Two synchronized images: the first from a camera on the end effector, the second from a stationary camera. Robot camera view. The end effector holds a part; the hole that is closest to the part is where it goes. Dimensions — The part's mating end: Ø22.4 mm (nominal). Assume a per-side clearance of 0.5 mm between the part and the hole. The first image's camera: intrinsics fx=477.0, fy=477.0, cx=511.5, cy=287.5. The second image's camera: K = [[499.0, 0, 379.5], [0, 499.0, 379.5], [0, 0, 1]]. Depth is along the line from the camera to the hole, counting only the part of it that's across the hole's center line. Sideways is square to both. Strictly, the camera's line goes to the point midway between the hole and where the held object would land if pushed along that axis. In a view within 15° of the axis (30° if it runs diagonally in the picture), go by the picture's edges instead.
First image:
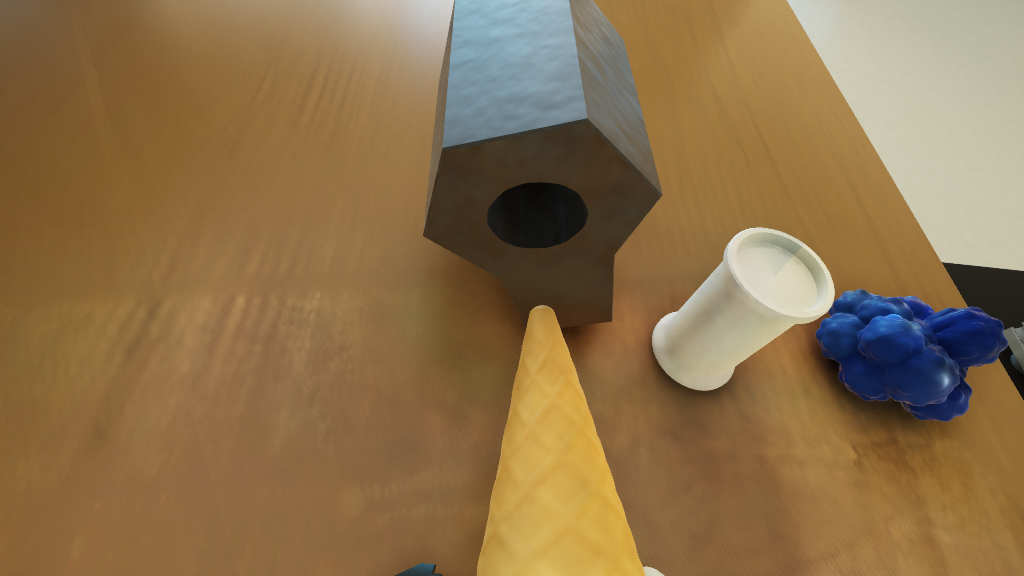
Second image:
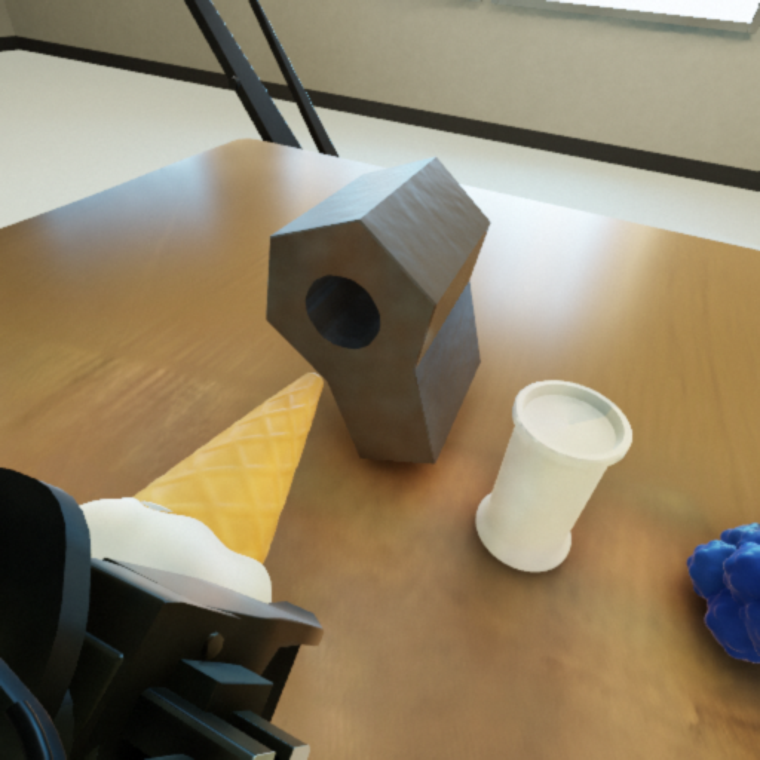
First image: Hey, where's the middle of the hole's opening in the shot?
[537, 218]

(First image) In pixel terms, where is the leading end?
[541, 307]

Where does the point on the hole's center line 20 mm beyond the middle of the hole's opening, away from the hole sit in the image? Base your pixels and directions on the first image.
[541, 291]

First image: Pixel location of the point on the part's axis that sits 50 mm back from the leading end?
[558, 561]

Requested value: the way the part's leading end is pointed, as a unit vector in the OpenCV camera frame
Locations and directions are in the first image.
[-0.03, -0.88, 0.48]

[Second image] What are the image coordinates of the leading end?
[316, 377]

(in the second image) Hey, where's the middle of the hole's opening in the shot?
[342, 313]

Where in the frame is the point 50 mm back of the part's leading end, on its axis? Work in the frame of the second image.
[198, 536]

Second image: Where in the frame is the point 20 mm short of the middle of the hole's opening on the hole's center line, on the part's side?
[306, 351]

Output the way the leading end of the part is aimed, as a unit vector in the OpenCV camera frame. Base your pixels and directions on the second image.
[0.37, -0.62, 0.69]

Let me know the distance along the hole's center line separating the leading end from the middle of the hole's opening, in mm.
19 mm

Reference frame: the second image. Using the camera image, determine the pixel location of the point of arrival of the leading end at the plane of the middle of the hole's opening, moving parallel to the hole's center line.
[347, 340]

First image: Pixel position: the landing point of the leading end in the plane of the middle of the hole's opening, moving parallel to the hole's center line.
[537, 241]

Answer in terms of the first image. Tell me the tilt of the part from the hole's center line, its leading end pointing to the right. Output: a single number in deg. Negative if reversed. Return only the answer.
0

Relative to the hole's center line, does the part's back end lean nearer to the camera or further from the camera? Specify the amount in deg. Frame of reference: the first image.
further, 4°

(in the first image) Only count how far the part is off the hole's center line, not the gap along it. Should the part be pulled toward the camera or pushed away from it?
pulled

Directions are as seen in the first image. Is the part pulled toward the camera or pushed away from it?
pushed

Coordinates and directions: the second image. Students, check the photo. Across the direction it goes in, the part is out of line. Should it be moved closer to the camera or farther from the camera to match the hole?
Closer

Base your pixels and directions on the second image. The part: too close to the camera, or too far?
Too far

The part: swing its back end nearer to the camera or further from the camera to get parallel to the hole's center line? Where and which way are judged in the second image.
nearer

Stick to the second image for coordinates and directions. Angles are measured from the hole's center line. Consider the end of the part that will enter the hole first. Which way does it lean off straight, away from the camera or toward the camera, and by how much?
Toward the camera, 2°

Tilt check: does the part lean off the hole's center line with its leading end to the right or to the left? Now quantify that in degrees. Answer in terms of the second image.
left, 3°

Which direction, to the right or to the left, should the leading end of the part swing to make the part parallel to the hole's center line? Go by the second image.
right
